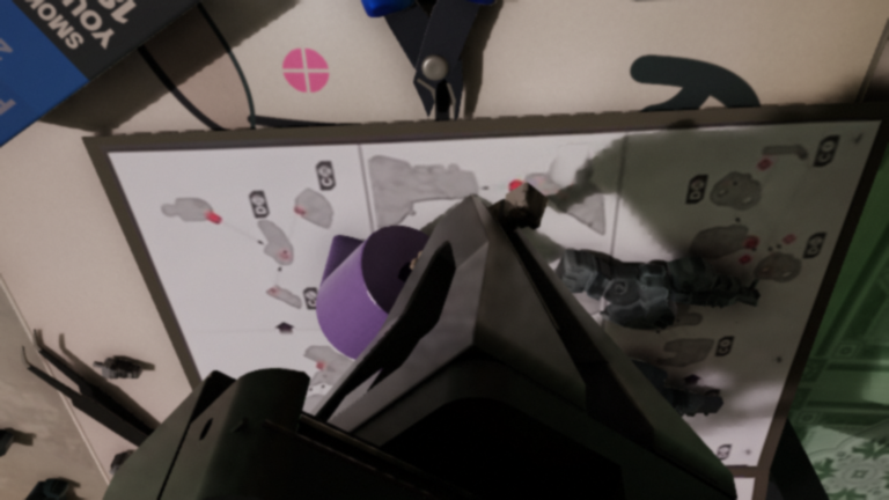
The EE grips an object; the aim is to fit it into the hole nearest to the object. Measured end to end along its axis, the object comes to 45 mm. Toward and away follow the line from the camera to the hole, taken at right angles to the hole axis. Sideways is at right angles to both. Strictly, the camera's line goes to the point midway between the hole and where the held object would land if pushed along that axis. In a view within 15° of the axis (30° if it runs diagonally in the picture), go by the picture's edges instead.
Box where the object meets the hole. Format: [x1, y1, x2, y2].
[340, 220, 460, 340]
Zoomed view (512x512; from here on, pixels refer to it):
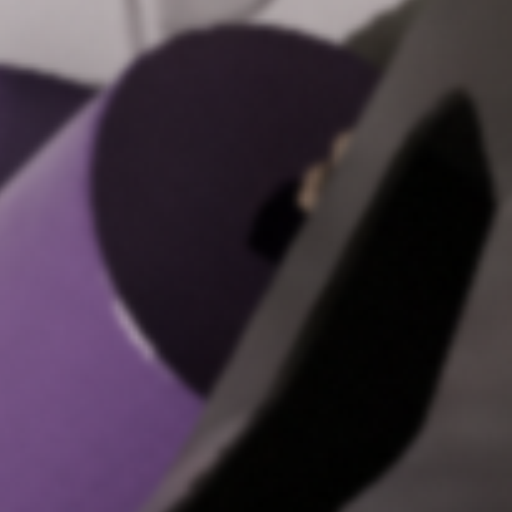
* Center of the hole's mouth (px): [304, 231]
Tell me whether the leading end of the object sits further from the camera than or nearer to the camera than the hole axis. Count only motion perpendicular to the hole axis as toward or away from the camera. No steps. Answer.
Nearer
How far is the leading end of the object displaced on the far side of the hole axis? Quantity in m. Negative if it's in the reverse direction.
-0.003
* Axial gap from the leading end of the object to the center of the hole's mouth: 0.009 m
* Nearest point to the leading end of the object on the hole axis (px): [377, 173]
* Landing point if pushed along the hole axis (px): [276, 250]
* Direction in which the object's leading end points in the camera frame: [-0.60, 0.35, 0.73]
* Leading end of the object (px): [349, 192]
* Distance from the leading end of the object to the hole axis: 0.003 m
